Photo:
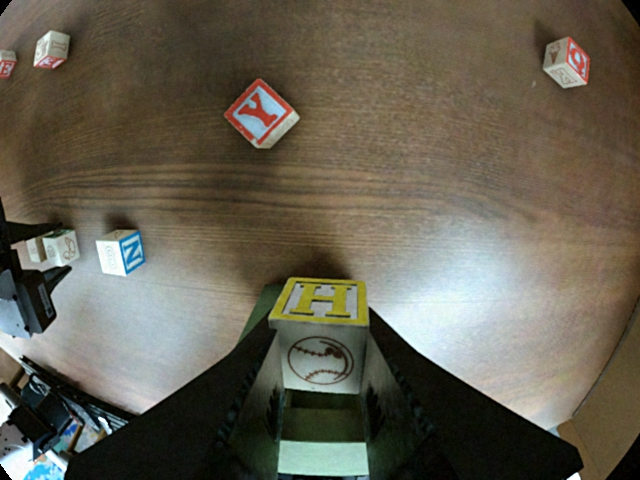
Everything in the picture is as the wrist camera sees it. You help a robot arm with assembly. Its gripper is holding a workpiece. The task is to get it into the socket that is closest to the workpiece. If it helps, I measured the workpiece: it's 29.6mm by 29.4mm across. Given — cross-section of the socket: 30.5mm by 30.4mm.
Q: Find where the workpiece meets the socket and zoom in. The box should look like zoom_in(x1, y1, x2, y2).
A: zoom_in(190, 230, 440, 480)
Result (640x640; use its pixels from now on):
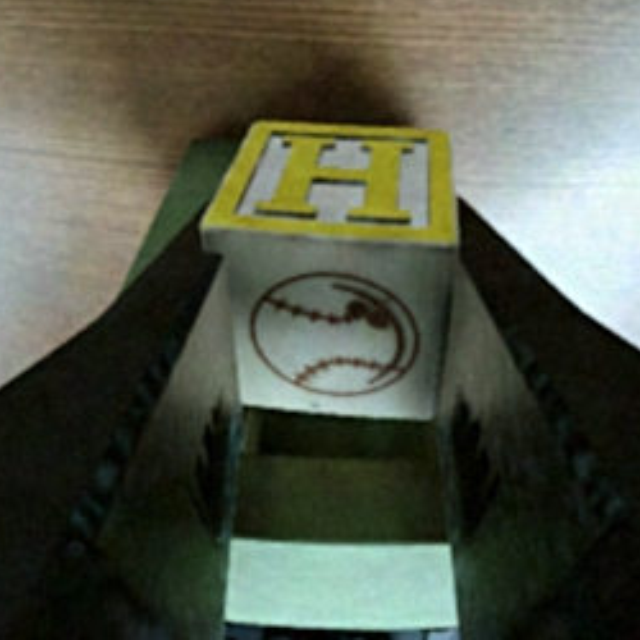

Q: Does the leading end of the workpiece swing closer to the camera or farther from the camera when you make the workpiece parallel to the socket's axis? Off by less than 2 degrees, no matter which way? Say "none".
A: none

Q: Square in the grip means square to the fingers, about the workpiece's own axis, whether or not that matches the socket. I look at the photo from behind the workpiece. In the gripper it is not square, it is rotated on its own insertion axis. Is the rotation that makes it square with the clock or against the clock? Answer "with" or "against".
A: against

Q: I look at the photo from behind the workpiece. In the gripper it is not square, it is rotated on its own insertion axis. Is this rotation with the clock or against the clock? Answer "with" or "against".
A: with

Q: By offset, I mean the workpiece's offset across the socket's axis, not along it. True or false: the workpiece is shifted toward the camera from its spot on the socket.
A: True

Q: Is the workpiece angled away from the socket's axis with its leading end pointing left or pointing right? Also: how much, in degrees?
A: 0 degrees

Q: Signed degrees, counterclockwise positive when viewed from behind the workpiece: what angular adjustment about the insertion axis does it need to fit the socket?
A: +5

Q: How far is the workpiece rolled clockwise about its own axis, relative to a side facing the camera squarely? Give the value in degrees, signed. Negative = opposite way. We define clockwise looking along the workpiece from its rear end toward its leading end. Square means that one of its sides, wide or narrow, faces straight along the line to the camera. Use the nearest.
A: 6

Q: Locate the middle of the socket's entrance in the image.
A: [337, 391]

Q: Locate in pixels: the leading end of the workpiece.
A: [340, 343]

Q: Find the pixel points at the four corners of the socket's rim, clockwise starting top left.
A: [261, 331], [419, 335], [429, 458], [239, 452]

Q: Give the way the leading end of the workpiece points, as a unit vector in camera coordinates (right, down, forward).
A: [0.00, 0.96, 0.30]

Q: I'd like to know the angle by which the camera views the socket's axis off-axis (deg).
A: 42 degrees

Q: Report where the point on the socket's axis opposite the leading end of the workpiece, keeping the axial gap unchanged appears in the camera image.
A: [338, 310]

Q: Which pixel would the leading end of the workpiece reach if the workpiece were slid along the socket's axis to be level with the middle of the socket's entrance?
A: [339, 424]
